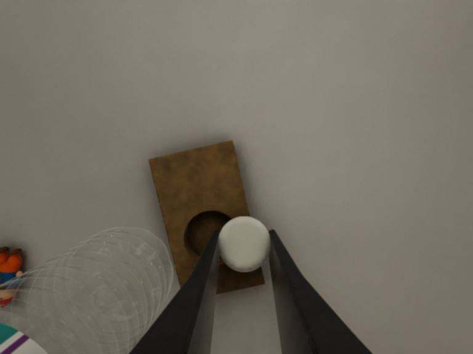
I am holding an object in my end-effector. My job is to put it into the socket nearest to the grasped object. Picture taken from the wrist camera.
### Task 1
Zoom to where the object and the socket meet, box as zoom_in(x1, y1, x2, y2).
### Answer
zoom_in(140, 134, 360, 354)
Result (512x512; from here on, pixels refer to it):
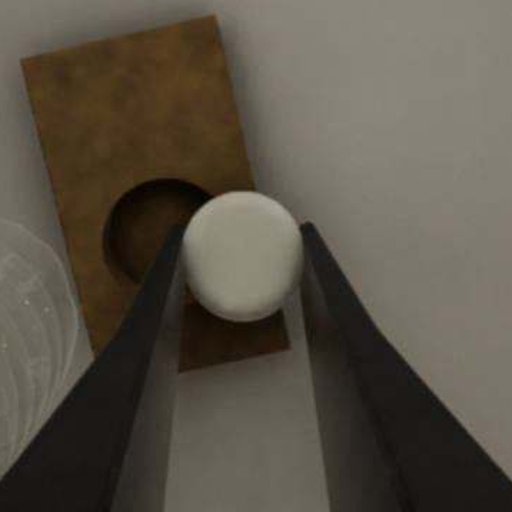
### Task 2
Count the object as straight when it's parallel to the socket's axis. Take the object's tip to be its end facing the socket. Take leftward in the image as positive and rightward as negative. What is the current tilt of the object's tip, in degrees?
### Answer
-4°
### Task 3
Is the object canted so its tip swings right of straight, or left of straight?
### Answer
Right
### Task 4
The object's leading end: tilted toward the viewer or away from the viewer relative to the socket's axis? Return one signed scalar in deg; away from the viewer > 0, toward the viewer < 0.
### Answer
27
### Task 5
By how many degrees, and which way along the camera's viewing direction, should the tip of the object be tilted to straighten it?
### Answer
27° toward the camera
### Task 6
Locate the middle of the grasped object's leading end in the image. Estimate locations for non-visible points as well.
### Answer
(242, 257)
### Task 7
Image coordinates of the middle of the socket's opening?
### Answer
(167, 243)
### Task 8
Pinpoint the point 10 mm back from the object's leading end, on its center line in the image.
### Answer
(242, 252)
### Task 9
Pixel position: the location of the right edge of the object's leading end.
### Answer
(300, 266)
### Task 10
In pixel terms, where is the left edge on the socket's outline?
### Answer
(102, 233)
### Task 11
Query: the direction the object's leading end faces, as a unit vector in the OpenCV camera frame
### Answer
[0.01, 0.40, 0.92]
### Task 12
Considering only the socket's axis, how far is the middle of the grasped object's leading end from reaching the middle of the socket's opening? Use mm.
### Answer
8.7 mm
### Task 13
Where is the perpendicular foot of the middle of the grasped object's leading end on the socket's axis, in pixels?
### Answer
(162, 255)
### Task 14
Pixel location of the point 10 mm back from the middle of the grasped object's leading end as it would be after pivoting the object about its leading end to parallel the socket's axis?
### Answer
(243, 273)
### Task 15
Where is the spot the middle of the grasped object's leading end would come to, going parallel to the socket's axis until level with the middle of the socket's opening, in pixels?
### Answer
(241, 245)
